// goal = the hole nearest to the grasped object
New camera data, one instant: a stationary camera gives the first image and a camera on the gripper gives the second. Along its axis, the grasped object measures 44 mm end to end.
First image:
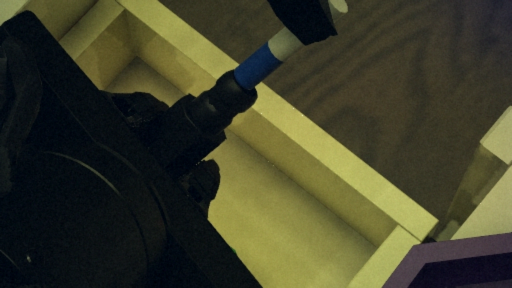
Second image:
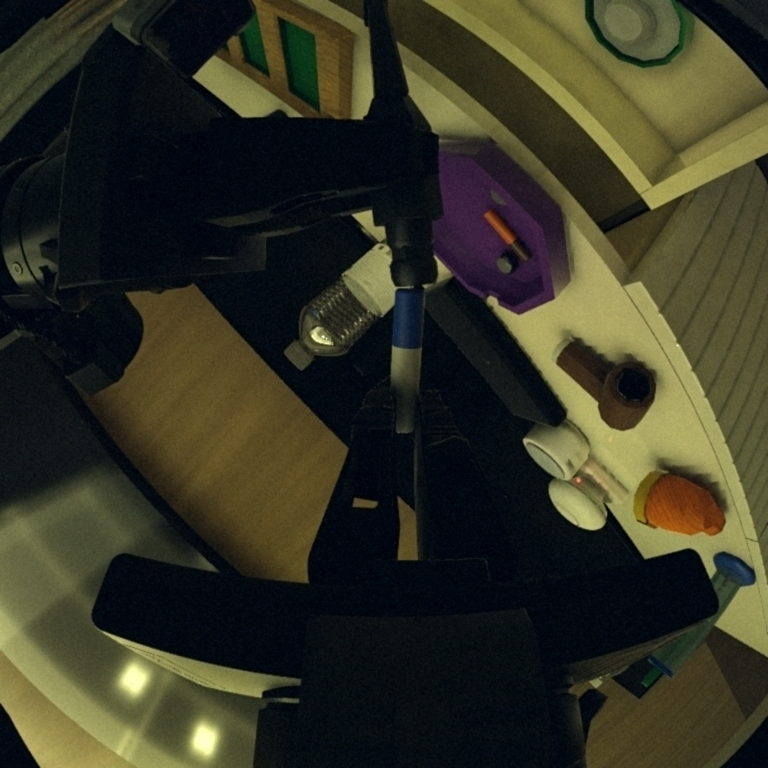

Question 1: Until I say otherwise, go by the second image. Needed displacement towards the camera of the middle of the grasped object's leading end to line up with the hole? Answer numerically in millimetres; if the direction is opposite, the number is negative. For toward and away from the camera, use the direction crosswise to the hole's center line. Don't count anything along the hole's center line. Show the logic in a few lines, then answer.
The second image: leading end at [410, 289], hole at [415, 284]
The first image: leading end at [242, 79], hole at [244, 84]
Let g be the gap along the axis, d the offset away from the second image's camera, and s the offset to the right in the second image
s ≈ -1.8 mm
In the second image it looks 1.2 mm out along the axis: 1.0 g - 0.05 d = 1.2
In the first image it looks -1.6 mm across the axis (down is positive): 1.0 d - 0.06 s = -1.6
Solving: g = 1.1 mm, d = -1.7 mm
Final answer: -1.7
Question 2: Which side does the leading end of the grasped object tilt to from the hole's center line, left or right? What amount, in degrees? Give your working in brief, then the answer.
Leading end at [410, 289]
30 mm back along its center line: [404, 386]
If it were straight, that would be at [421, 386]
The difference has a component of 17.0 px left
At about 3.23 px/mm, that's 17.0 / 3.23 = 5.3 mm
Its tail end leans asin(5.3 / 30) = 10° that way, so its leading end points right
Final answer: Right, 10 degrees
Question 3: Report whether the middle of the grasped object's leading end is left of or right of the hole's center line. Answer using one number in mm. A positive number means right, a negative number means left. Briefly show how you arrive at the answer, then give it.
Leading end at [410, 289], hole at [415, 284]
Gap along the axis ≈ 1.1 mm
Pushed straight in, it lands at [409, 285]
Its miss has a component of 6.2 px left
Scale that way ≈ 3.41 px/mm
Offset = 6.2 / 3.41 = 1.8 mm
Final answer: -1.8
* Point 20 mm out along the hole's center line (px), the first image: [289, 46]
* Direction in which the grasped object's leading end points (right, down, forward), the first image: [-0.67, 0.52, 0.52]
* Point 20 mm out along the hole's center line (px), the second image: [423, 349]
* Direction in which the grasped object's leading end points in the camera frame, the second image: [0.04, -0.95, -0.32]
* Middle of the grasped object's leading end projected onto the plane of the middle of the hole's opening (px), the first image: [240, 81]
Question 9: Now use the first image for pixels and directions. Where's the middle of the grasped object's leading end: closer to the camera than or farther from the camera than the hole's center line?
Closer
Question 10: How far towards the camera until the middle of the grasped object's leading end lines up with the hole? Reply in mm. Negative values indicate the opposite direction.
-1.9
